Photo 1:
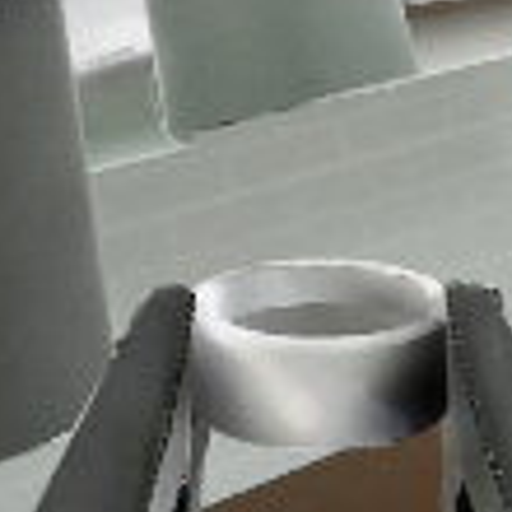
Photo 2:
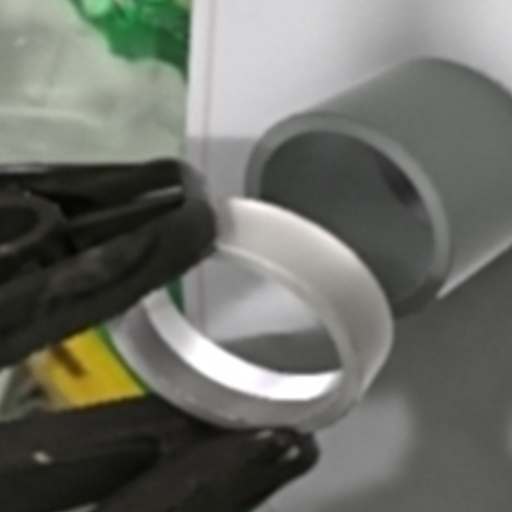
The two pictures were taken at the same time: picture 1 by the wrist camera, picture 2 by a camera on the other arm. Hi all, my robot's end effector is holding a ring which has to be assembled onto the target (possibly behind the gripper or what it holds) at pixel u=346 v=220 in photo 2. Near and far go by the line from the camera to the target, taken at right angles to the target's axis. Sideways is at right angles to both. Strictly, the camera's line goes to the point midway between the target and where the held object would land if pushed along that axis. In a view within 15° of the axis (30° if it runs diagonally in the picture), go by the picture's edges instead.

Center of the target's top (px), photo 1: (296,108)
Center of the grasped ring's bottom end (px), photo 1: (319,296)
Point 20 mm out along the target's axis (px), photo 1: (342,327)
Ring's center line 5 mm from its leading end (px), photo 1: (319,353)
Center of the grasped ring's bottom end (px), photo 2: (268,297)
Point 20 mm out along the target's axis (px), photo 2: (230,292)
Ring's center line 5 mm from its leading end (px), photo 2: (246,326)
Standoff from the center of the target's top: 17.4 mm
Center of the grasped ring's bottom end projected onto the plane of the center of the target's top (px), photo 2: (366,234)
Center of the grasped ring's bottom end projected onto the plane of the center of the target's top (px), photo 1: (281,111)
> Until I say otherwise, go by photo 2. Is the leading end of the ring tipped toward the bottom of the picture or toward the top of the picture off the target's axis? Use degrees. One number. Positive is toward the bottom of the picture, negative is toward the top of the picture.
-14.7
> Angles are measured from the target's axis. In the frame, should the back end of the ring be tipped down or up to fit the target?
up
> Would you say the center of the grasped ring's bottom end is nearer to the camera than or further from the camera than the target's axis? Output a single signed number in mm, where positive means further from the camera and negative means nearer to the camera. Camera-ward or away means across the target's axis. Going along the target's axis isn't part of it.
-1.1
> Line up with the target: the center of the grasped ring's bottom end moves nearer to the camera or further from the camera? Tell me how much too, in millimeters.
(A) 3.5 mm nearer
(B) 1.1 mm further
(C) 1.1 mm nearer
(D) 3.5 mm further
B
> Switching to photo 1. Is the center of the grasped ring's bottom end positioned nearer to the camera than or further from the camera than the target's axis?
Further
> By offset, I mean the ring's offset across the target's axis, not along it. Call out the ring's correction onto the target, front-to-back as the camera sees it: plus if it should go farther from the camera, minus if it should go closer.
-2.3 mm
